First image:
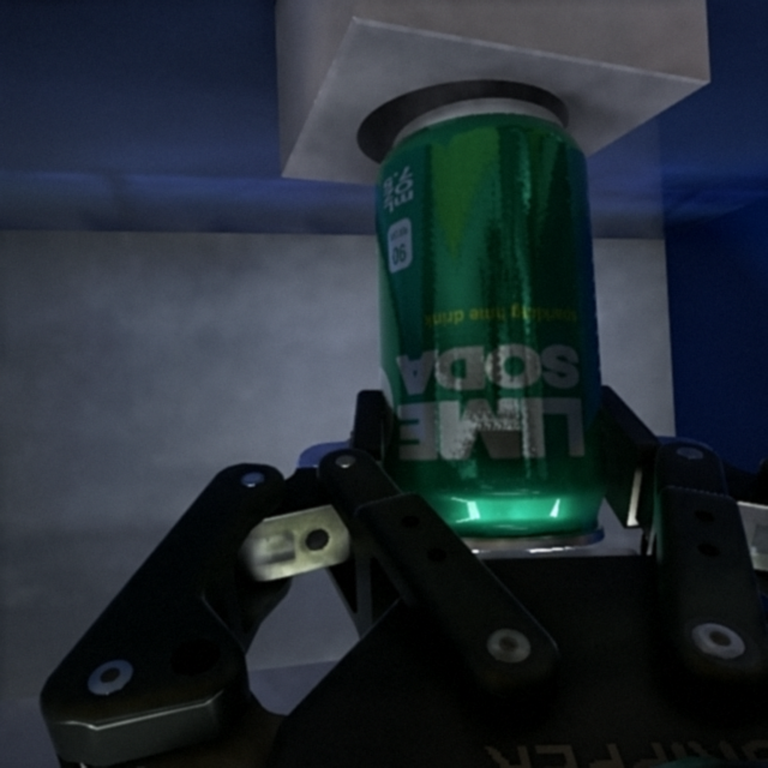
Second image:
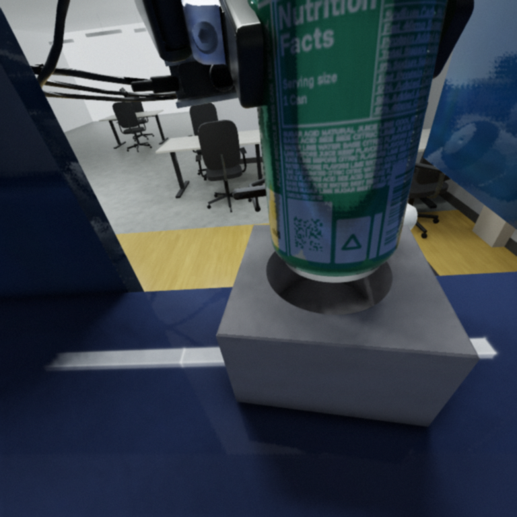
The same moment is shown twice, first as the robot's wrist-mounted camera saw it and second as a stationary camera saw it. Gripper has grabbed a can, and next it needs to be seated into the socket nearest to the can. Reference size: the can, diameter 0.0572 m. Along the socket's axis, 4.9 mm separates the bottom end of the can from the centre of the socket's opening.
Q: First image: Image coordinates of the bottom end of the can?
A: [476, 145]

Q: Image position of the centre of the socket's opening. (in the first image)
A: [460, 135]

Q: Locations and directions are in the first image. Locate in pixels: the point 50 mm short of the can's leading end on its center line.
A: [484, 322]

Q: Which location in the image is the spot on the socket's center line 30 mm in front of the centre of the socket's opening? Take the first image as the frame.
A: [465, 239]

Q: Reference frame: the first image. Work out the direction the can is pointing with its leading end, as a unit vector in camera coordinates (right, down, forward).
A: [-0.03, -0.99, 0.11]

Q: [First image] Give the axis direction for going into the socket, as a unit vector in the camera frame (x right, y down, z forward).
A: [-0.04, -1.00, 0.03]

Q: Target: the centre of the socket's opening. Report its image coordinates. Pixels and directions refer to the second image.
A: [326, 267]

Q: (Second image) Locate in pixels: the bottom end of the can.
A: [330, 253]

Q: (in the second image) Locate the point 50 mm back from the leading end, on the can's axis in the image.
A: [334, 145]

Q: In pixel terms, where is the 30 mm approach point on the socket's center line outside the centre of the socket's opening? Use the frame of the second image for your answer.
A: [330, 212]

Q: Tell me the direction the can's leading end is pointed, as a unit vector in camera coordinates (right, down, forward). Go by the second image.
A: [0.12, 0.83, 0.54]

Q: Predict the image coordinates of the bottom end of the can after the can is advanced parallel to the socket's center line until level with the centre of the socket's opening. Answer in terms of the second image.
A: [330, 261]

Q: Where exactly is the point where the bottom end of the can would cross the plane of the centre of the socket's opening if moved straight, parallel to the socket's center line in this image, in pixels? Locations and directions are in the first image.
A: [475, 128]

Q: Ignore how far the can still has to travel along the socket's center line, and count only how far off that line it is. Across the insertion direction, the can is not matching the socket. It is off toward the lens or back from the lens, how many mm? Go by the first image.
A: Toward the lens, 3.5 mm.

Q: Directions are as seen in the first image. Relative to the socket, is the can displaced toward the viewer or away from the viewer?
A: Toward the viewer

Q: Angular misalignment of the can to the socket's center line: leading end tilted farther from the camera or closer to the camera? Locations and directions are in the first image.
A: farther

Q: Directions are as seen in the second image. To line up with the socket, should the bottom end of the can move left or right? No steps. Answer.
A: left

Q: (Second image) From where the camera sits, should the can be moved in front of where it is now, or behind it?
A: in front

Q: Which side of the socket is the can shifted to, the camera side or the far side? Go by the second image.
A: The far side, 5.3 mm.
